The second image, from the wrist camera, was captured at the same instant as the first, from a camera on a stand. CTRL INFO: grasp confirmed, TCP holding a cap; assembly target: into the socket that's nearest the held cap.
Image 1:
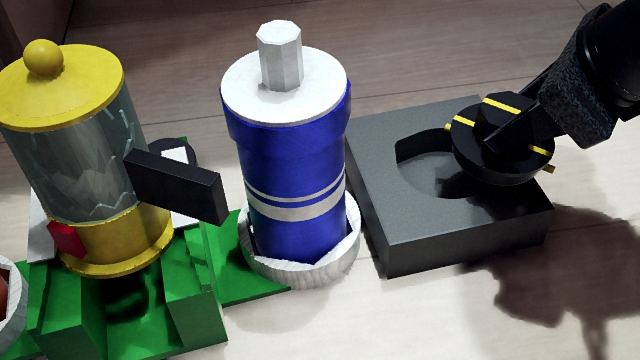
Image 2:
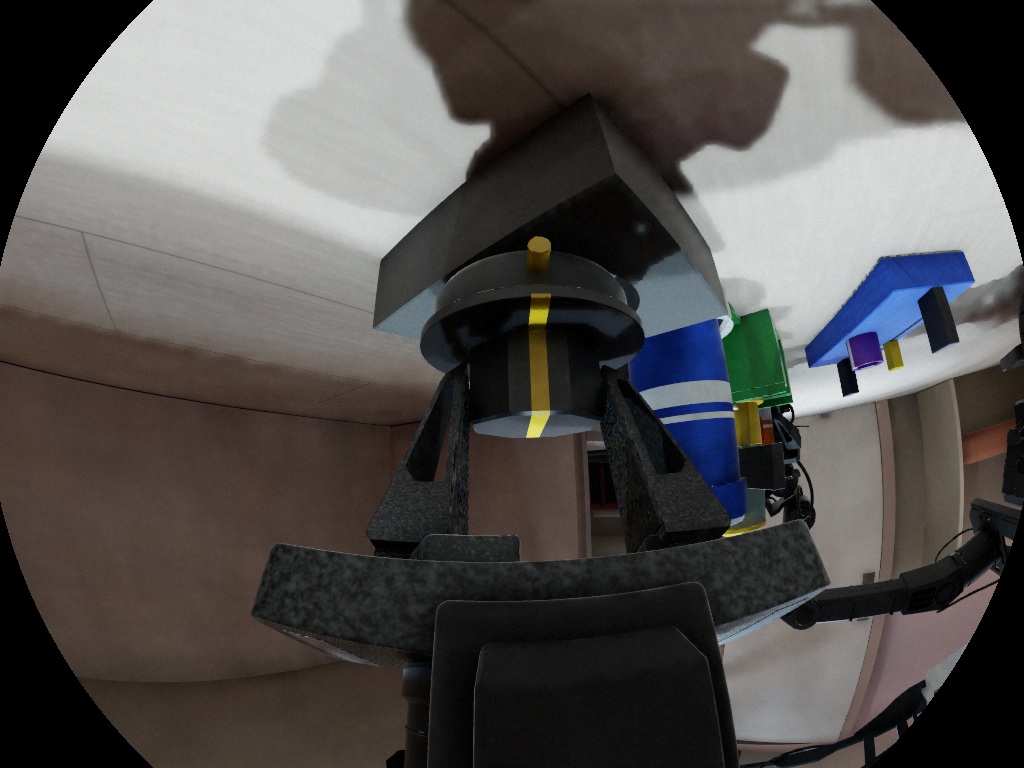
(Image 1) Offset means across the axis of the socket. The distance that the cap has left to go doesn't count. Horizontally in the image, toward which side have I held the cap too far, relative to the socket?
The right.
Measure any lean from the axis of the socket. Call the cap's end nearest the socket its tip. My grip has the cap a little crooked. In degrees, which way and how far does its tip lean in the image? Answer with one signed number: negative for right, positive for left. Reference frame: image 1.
4°
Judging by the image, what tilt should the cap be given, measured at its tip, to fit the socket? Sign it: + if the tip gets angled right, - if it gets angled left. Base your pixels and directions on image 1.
4°
